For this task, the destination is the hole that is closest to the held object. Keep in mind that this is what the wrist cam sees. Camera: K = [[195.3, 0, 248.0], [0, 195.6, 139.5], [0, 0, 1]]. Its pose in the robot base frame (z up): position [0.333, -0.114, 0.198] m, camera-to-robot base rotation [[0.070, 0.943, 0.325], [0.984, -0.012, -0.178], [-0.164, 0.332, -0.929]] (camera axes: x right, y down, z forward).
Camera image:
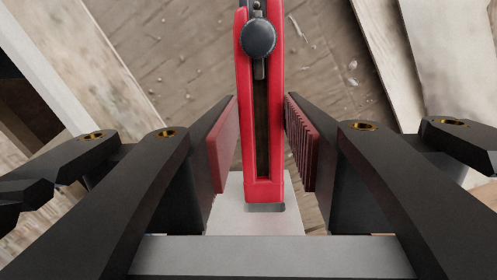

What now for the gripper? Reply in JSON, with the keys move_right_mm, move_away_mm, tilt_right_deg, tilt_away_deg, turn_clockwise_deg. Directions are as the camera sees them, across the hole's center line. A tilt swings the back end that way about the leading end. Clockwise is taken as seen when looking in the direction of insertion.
{"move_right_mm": -0.2, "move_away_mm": -6.3, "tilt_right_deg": -1, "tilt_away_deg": 1, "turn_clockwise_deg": 1}

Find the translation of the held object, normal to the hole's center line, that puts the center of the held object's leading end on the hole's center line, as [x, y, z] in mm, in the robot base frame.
[0.0, 0.5, 6.2]

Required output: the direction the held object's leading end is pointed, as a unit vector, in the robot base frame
[1.00, -0.01, -0.01]

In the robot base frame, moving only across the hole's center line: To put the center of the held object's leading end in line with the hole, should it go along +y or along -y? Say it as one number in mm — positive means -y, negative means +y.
-1

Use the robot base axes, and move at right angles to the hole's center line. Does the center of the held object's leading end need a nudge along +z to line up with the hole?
Yes

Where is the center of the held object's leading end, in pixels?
(264, 200)

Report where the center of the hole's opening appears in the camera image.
(264, 206)

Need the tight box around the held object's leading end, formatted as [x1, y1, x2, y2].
[244, 195, 283, 204]

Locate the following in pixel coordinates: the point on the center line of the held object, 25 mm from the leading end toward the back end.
(263, 170)

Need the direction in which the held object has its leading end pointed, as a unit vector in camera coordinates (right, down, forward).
[0.06, 0.94, 0.34]

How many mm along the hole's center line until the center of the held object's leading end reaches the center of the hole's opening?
1 mm

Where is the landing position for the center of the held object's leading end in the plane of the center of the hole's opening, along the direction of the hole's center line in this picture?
(264, 201)
